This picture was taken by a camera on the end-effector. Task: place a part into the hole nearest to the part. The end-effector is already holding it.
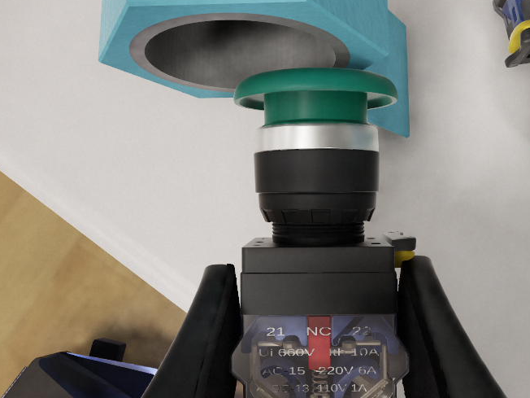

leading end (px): [315, 77]
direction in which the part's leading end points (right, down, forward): [-0.01, -1.00, 0.04]
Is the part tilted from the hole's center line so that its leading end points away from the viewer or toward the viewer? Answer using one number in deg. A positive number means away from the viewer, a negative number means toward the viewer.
-9
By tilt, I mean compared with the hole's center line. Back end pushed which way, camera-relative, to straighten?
Toward the camera.
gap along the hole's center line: 3.5 mm
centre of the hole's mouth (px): [241, 59]
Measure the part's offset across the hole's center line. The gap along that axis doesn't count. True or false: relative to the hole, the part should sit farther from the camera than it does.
False
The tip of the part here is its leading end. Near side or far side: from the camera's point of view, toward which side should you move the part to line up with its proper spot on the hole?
Near side
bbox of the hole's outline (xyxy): [144, 20, 335, 89]
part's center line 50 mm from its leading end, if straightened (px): [316, 296]
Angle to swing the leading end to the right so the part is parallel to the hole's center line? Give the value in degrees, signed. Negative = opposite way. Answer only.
1
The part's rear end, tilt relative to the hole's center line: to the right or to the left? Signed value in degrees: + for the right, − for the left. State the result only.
1
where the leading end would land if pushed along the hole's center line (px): [315, 63]
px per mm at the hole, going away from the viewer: 1.6
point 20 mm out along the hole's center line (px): [239, 144]
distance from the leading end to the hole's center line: 17.2 mm
